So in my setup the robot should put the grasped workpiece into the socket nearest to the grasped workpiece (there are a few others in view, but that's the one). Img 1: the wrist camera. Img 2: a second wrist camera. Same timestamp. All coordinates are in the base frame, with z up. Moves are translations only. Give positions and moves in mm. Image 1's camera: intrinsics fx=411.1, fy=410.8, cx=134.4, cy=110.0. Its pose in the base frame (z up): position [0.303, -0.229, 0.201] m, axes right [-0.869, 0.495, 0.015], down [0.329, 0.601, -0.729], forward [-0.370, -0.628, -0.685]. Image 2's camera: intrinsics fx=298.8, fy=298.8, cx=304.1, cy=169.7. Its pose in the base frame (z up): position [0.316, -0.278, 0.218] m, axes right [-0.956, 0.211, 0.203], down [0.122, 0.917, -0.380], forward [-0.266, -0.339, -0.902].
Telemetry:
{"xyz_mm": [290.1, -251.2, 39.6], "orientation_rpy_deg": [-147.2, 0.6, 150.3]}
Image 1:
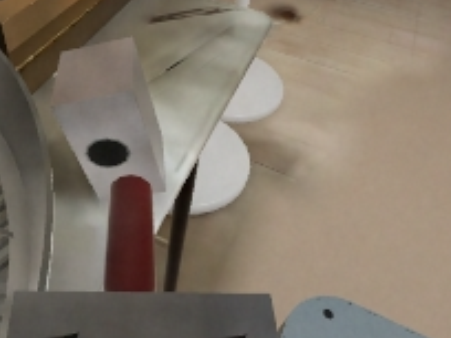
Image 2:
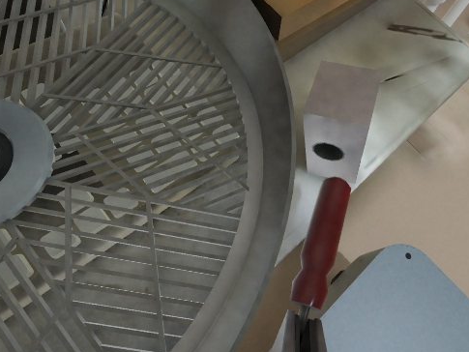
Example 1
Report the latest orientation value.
[-147.2, 0.6, 150.3]
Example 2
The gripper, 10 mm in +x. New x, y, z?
[300.1, -251.2, 39.6]
